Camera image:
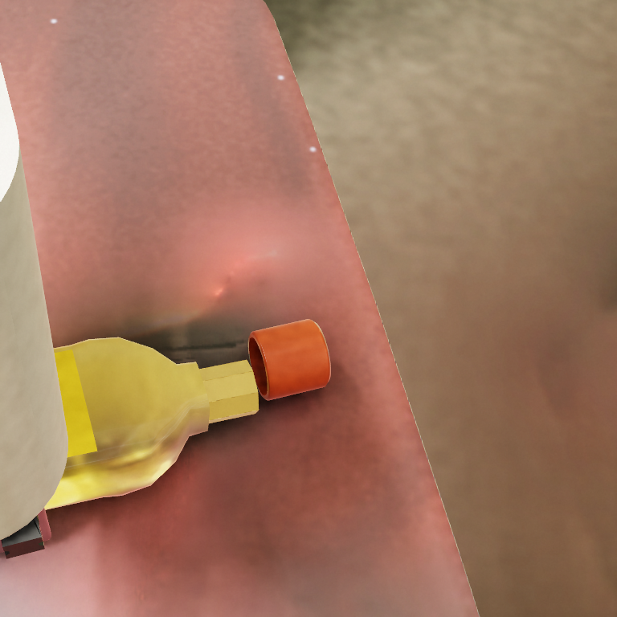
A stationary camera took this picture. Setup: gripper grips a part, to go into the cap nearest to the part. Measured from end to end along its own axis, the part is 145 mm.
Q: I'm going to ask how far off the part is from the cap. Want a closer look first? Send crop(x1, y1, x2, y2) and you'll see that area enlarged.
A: crop(60, 270, 330, 540)
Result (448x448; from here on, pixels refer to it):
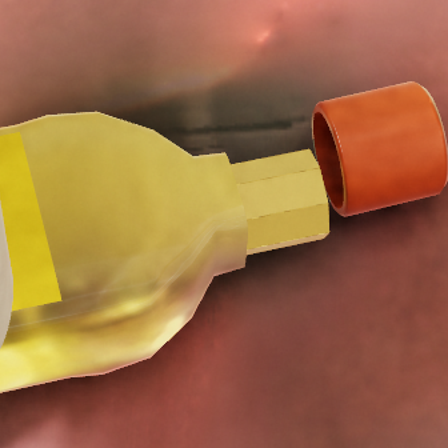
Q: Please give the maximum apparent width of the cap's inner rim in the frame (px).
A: 100
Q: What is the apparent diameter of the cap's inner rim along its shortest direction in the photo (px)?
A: 22
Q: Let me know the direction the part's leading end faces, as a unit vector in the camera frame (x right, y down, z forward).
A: [0.95, -0.18, 0.27]
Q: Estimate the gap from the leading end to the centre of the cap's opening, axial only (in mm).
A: 4.1
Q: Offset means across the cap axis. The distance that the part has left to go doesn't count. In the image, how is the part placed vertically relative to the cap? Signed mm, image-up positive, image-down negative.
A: -5.1 mm
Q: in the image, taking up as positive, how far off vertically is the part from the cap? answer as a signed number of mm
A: -5.1 mm
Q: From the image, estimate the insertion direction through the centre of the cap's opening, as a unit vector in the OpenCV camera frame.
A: [0.94, -0.21, 0.26]
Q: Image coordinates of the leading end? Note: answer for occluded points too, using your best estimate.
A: [316, 193]
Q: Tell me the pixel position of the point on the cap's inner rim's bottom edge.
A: [339, 209]
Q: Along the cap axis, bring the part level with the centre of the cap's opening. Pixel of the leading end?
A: [339, 188]
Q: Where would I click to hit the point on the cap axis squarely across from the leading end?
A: [305, 165]
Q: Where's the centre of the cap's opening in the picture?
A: [328, 160]
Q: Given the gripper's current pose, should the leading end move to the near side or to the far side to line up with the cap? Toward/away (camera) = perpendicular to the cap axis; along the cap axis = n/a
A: far side
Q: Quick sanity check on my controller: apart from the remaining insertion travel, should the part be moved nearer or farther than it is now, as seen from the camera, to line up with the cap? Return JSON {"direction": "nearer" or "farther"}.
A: {"direction": "farther"}
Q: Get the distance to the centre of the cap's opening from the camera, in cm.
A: 35.4 cm
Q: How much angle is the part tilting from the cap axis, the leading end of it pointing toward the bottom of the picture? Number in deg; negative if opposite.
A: 2
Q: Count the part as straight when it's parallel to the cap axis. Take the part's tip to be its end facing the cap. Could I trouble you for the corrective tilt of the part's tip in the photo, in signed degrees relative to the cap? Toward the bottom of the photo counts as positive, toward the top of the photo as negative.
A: -2°
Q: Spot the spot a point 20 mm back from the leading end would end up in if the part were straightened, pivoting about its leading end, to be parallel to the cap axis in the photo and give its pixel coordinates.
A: [203, 220]
